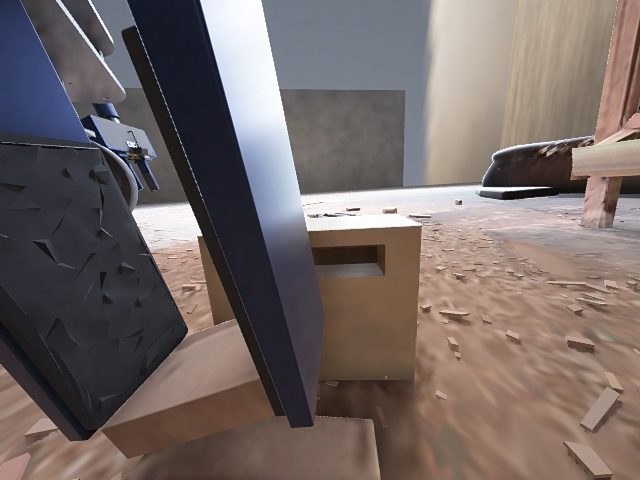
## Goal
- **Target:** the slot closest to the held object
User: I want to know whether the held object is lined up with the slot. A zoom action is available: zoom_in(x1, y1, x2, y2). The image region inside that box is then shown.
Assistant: zoom_in(90, 110, 460, 480)
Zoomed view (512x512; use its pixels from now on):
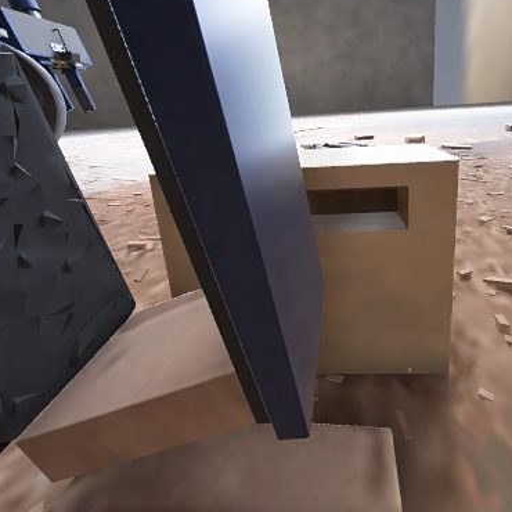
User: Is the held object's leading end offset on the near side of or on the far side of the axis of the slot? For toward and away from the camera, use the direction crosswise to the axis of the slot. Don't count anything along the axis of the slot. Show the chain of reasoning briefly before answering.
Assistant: Leading end at (214, 301), slot at (337, 210)
Gap along the axis ≈ 25.9 mm
Pushed straight in, it lands at (249, 244)
Its miss has a component of 59.5 px to the far side
Scale that way ≈ 3.39 px/mm
Offset = 59.5 / 3.39 = 17.6 mm
So: Far side
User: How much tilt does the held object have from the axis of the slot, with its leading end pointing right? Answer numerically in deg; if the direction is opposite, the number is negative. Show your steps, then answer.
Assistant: Leading end at (214, 301)
20 mm back along its center line: (161, 400)
If it were straight, that would be at (157, 394)
The difference has a component of 5.6 px right
At about 7.52 px/mm, that's 5.6 / 7.52 = 0.7 mm
Its rear end leans asin(0.7 / 20) = 2° that way, so its leading end points left
So: -2
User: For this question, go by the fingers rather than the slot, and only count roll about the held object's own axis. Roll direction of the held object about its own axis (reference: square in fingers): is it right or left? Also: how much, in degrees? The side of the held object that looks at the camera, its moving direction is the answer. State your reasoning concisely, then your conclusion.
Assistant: Across its leading end, its midline runs from (204, 285) to (223, 317)
Square in the fingers, that would run from (207, 284) to (220, 318)
So it's rolled about 10° left
So: Left, 10°
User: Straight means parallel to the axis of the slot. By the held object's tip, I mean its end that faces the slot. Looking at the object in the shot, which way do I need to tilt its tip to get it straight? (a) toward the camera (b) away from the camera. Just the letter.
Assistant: b
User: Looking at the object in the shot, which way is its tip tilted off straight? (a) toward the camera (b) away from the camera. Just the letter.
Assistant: a
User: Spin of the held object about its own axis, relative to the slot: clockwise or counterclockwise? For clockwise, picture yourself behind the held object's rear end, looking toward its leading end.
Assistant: Counterclockwise
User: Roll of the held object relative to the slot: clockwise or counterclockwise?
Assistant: Counterclockwise
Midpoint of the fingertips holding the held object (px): (180, 349)
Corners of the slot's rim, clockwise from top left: (265, 192), (408, 185), (408, 229), (269, 234)
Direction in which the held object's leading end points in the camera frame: [0.03, -0.28, 0.96]
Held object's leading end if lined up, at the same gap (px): (338, 257)
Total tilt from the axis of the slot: 3°
